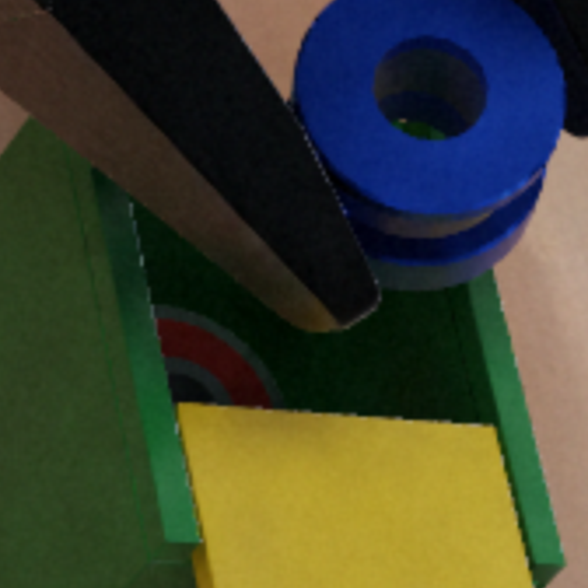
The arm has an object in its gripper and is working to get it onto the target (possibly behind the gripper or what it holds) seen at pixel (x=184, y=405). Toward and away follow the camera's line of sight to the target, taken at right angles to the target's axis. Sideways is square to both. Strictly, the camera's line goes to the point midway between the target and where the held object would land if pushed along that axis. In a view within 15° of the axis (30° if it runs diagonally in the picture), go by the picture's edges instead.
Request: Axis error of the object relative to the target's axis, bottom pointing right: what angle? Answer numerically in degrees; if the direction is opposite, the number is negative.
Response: +11
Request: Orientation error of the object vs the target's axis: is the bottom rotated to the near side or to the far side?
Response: far side
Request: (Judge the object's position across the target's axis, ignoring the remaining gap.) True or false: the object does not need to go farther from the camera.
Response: True
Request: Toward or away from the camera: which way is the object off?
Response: Away from the camera
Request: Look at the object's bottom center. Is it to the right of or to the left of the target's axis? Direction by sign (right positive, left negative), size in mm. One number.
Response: +2
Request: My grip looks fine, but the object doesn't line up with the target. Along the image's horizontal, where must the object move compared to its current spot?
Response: To the left of it.
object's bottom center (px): [406, 171]
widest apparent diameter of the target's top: 242 px
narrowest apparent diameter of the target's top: 182 px
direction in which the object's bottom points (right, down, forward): [-0.13, 0.44, 0.89]
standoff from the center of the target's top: 32 mm
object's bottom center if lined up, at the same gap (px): [367, 185]
